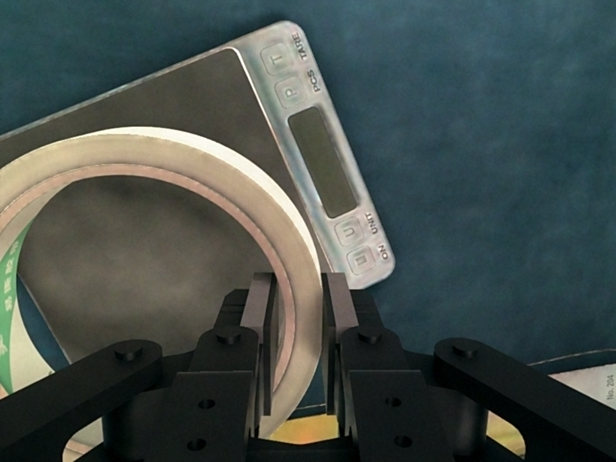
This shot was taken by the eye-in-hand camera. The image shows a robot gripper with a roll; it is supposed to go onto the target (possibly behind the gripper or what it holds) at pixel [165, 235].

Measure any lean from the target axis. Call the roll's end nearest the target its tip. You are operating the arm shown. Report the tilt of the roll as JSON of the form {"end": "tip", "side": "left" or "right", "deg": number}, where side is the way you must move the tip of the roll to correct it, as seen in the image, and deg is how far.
{"end": "tip", "side": "left", "deg": 7}
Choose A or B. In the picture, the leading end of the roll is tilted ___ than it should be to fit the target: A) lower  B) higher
B
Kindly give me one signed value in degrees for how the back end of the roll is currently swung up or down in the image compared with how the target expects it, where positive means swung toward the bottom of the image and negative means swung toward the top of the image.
+4°
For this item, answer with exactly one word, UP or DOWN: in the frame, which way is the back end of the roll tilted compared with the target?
DOWN
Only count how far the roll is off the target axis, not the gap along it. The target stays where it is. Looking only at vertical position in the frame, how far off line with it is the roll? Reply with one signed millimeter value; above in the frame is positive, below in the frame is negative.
-11 mm
